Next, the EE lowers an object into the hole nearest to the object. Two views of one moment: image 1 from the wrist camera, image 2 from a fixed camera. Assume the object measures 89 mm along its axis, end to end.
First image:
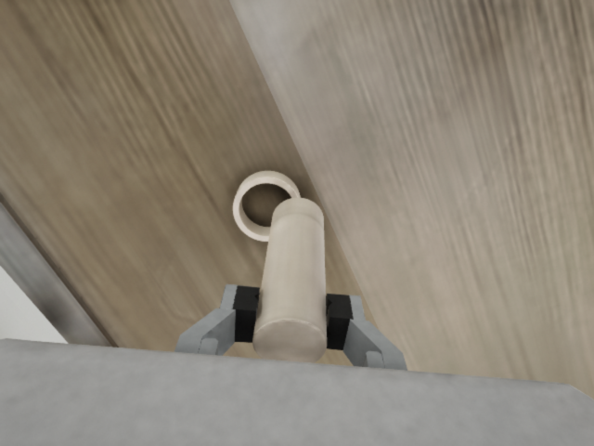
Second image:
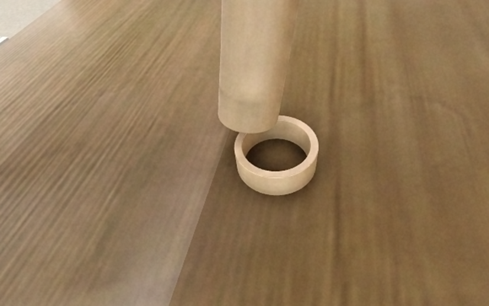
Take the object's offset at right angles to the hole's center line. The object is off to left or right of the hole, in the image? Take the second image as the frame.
Left
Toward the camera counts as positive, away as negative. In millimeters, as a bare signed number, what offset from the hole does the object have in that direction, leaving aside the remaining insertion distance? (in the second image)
-13.1
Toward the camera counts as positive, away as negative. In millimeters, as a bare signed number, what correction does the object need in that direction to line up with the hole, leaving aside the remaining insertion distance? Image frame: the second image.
13.1
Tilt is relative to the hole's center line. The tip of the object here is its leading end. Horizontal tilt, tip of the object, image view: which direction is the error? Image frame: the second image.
Left
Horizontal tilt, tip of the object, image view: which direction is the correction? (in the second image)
Right
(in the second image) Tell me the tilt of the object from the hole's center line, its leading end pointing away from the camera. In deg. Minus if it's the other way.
-9
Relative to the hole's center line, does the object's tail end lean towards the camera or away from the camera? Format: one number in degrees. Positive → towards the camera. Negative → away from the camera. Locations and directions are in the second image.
-9
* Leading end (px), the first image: [297, 219]
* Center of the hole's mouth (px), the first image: [267, 210]
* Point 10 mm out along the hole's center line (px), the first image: [265, 216]
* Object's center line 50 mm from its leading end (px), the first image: [294, 278]
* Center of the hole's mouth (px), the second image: [275, 143]
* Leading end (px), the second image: [248, 116]
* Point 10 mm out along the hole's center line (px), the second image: [275, 129]
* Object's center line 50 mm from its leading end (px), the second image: [258, 9]
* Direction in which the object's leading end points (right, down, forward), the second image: [-0.07, 0.75, 0.66]
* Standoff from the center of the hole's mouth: 7.0 mm
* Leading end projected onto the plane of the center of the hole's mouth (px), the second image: [249, 126]
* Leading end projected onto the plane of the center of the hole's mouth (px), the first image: [297, 214]
